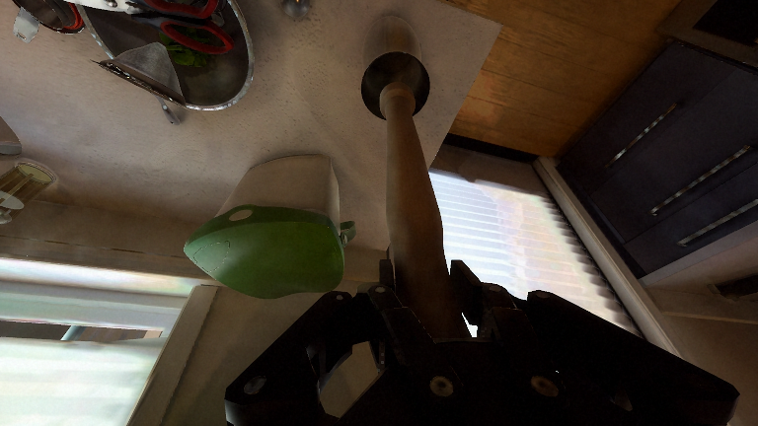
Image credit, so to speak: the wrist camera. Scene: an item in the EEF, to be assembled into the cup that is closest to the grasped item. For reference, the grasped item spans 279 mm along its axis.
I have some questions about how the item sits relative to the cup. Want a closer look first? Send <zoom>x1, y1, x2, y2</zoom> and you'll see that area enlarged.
<zoom>320, 0, 500, 180</zoom>
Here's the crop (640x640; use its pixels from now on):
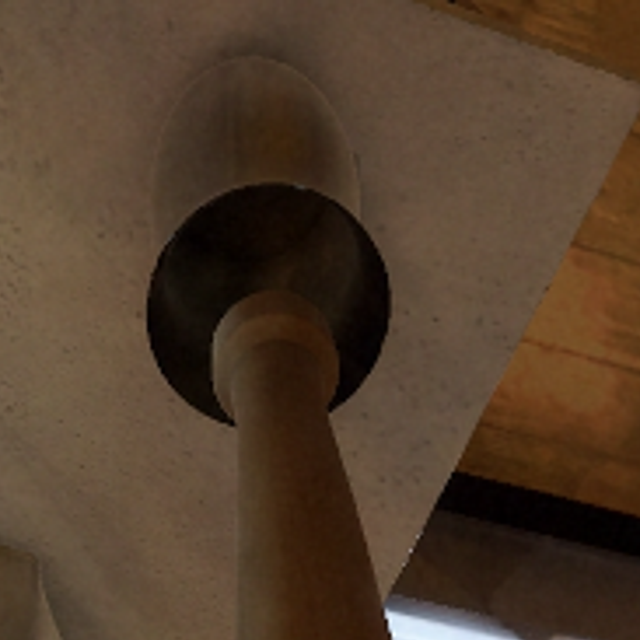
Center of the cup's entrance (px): (268, 317)
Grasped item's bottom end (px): (271, 349)
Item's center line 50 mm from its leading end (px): (282, 428)
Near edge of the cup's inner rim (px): (252, 185)
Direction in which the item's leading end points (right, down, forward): [-0.02, -0.75, 0.66]
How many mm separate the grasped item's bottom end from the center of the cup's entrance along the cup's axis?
Unclear at this size: probably 0 to 30 mm. A closer look would settle it.
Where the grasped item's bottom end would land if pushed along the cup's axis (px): (270, 339)
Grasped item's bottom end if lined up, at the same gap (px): (270, 327)
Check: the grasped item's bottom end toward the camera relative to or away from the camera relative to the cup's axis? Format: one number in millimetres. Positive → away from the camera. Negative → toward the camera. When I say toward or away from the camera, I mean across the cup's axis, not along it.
7.2
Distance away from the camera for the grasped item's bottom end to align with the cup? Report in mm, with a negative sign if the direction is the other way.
-7.2
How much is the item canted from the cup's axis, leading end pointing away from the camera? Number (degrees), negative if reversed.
-1
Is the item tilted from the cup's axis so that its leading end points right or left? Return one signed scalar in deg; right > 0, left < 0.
0
